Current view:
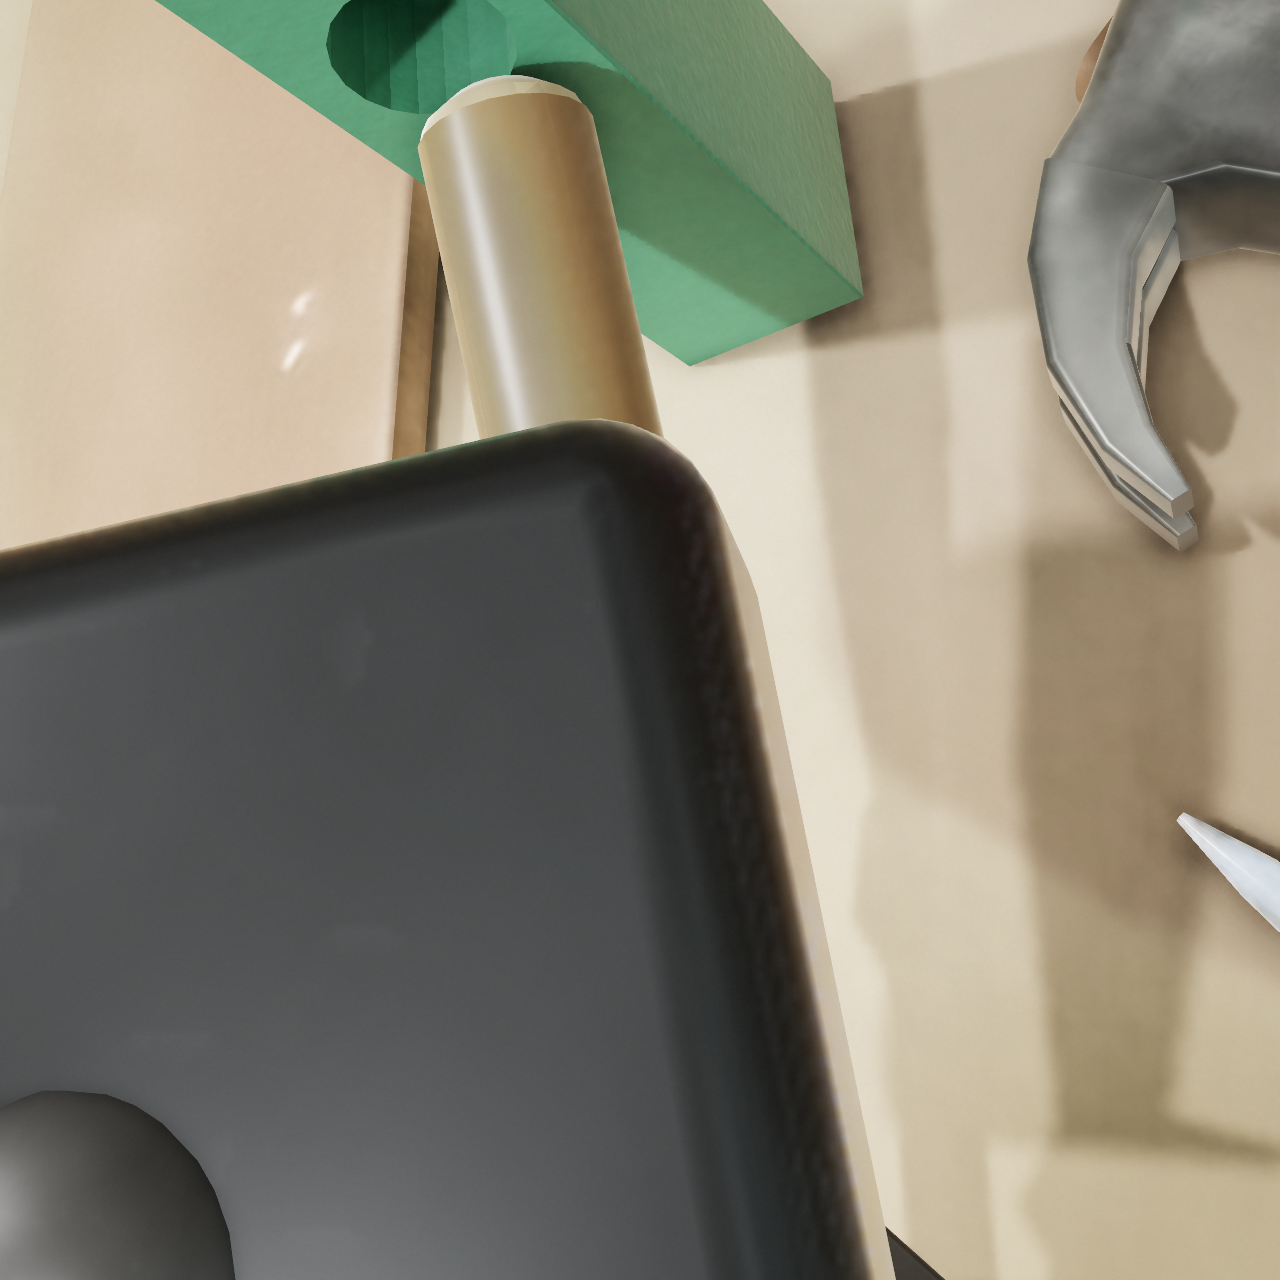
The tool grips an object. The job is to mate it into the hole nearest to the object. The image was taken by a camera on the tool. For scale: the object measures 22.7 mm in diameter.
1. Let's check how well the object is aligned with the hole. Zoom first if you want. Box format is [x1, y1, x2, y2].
[120, 0, 720, 600]
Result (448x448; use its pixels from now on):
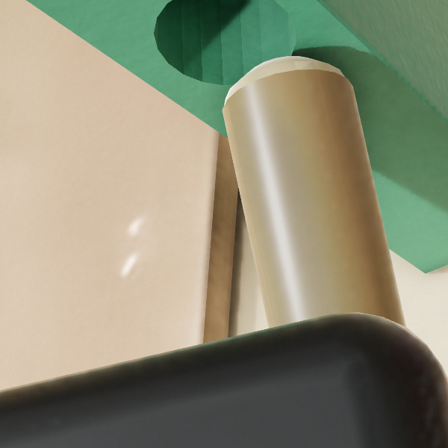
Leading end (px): [281, 72]
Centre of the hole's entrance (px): [226, 38]
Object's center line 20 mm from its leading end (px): [305, 183]
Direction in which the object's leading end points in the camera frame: [-0.21, -0.97, 0.06]
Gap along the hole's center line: 3.0 mm
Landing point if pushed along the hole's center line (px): [280, 58]
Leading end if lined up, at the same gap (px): [226, 53]
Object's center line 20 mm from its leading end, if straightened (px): [288, 172]

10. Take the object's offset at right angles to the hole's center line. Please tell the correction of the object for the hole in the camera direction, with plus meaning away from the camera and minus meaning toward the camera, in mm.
-5.0 mm

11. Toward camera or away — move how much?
5.0 mm toward the camera.

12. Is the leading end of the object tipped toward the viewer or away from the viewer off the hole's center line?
Toward

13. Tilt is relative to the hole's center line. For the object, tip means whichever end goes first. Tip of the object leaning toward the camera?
Yes
